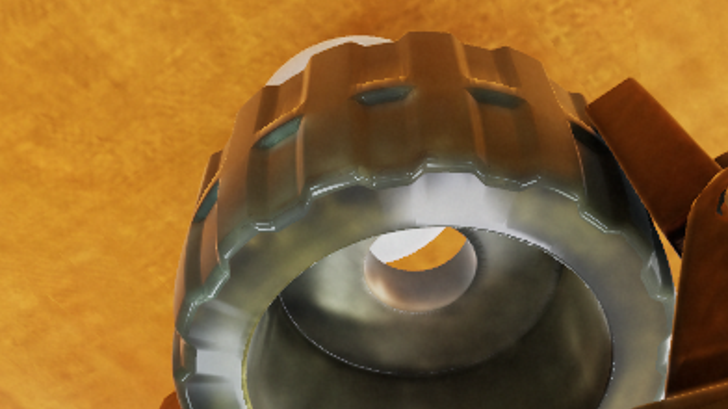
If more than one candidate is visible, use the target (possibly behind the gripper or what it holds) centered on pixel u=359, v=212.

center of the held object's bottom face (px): x=416, y=225
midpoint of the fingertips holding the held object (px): x=428, y=288
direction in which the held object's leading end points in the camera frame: [-0.08, -0.48, 0.87]

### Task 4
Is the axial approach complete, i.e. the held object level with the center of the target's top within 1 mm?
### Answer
yes
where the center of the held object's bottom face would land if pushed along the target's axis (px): x=415, y=222
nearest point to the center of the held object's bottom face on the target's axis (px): x=359, y=215

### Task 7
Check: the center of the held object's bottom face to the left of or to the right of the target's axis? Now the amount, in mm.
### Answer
8.1 mm right

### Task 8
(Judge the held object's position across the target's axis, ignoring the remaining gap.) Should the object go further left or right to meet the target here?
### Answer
left

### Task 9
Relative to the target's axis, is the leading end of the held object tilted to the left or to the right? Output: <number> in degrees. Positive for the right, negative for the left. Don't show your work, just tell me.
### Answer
-1

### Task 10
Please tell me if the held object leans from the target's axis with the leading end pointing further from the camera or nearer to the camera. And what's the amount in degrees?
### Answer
1° nearer

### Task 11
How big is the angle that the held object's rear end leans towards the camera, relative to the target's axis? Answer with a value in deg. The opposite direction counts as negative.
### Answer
-1

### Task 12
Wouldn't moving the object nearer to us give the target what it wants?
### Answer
Yes

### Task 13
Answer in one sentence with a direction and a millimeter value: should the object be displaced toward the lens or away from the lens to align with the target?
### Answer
It should be displaced 1.9 mm toward the lens.
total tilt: 2°
